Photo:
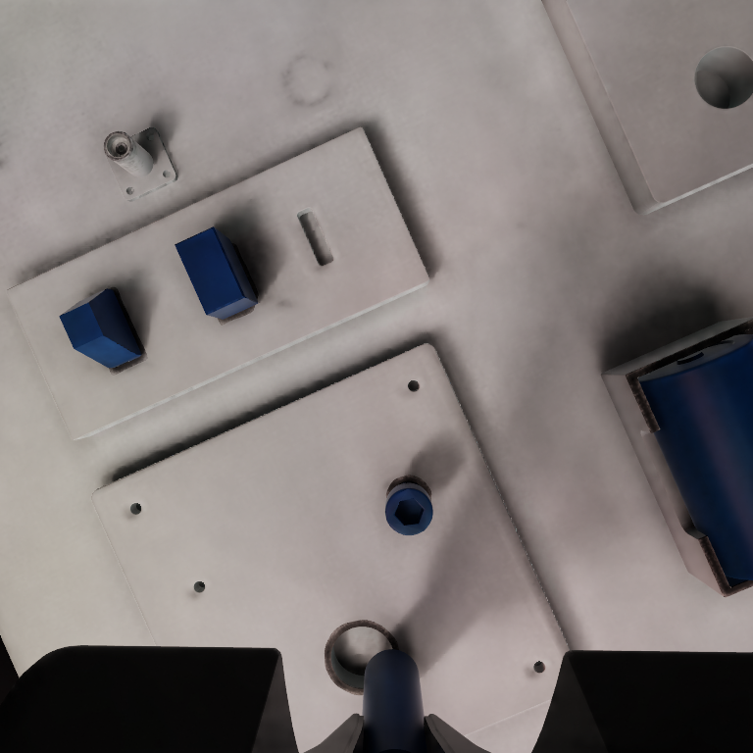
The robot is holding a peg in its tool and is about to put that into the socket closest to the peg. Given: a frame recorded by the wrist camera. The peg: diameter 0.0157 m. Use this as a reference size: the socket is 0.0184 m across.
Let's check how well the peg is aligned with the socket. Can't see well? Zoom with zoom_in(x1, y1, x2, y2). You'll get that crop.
zoom_in(260, 543, 470, 753)
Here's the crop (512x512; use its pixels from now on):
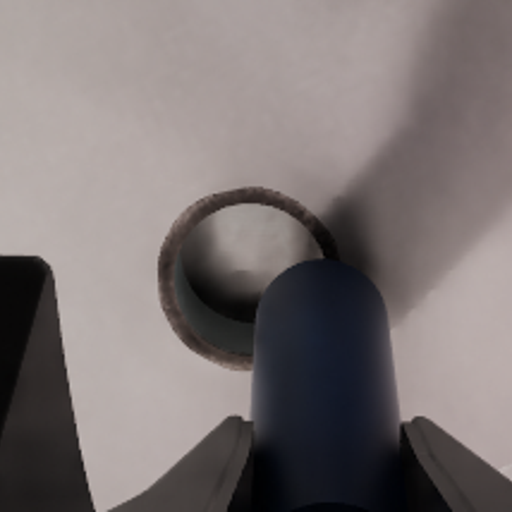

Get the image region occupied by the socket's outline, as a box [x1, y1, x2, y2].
[174, 204, 327, 355]

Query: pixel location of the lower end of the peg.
(322, 324)

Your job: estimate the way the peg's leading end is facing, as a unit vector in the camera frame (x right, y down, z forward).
[0.01, 0.01, 1.00]

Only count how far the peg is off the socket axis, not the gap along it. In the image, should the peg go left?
Yes

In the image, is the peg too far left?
No

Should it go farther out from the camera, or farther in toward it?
Farther in toward the camera, 2.7 mm.

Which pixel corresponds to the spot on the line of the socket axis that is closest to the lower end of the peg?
(249, 297)

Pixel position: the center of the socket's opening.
(250, 279)

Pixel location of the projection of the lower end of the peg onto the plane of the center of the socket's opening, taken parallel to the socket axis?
(321, 305)

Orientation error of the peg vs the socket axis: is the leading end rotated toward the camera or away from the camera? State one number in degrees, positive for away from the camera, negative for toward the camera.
1

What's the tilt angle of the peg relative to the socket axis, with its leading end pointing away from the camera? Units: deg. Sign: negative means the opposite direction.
1

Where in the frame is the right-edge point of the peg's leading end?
(388, 327)

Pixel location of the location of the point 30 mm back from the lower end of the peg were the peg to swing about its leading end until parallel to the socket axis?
(322, 476)

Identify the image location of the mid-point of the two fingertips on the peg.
(320, 456)
